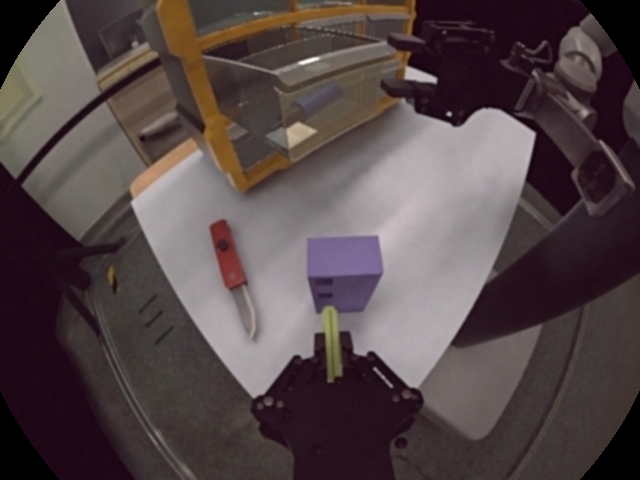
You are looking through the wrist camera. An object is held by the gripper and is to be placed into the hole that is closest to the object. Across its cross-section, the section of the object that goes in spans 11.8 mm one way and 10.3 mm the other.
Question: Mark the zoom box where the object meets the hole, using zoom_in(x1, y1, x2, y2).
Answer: zoom_in(270, 280, 370, 380)
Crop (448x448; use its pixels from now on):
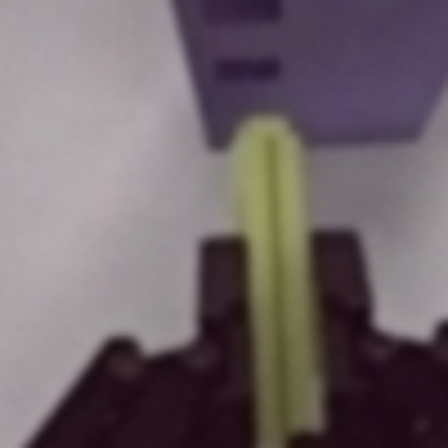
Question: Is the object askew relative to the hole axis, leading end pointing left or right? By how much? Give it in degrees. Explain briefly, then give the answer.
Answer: Leading end at (262, 123)
50 mm back along its center line: (276, 415)
If it were straight, that would be at (271, 415)
The difference has a component of 5.0 px right
At about 6.25 px/mm, that's 5.0 / 6.25 = 0.8 mm
Its tail end leans asin(0.8 / 50) = 1° that way, so its leading end points left
Answer: left, 1 degree
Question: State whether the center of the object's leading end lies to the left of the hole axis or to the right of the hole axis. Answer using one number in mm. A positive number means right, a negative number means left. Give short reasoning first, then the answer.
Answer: Leading end at (262, 123), hole at (245, 70)
Gap along the axis ≈ 10.0 mm
Pushed straight in, it lands at (260, 68)
Its miss has a component of 15.1 px right
Scale that way ≈ 5.74 px/mm
Offset = 15.1 / 5.74 = 2.6 mm
Answer: 2.6
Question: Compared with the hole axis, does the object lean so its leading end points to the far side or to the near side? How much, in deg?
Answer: near side, 1 degree
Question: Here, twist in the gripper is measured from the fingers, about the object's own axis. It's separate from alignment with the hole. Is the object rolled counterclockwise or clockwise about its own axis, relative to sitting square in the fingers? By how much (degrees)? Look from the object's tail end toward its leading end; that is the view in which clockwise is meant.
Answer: Can't tell exactly from this view: somewhere between 18 degrees clockwise and 13 degrees counterclockwise. I'd look again from closer, or from another side.
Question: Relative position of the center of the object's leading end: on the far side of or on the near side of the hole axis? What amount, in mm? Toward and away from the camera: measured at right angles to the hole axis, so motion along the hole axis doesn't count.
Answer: Hard to tell from this view: somewhere between 10.0 mm to the near side and 1.0 mm to the far side. A closer look or another angle would help.
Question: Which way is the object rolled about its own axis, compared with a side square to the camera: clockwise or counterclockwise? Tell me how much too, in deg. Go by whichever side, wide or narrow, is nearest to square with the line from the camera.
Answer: Can't tell exactly from this view: somewhere between 34 degrees clockwise and 4 degrees clockwise. A closer look or another angle would help.
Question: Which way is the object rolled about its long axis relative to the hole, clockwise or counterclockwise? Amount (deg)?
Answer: Can't tell exactly from this view: probably between 34 degrees clockwise and 4 degrees clockwise. A closer look or another angle would help.
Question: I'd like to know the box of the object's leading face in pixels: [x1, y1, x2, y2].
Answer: [237, 116, 288, 129]
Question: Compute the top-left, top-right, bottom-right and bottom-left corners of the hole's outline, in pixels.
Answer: (208, 59), (280, 56), (280, 79), (212, 82)
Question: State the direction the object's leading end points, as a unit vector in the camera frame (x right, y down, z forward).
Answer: [-0.04, -0.88, 0.48]
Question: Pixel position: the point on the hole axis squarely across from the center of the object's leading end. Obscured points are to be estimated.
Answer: (247, 125)
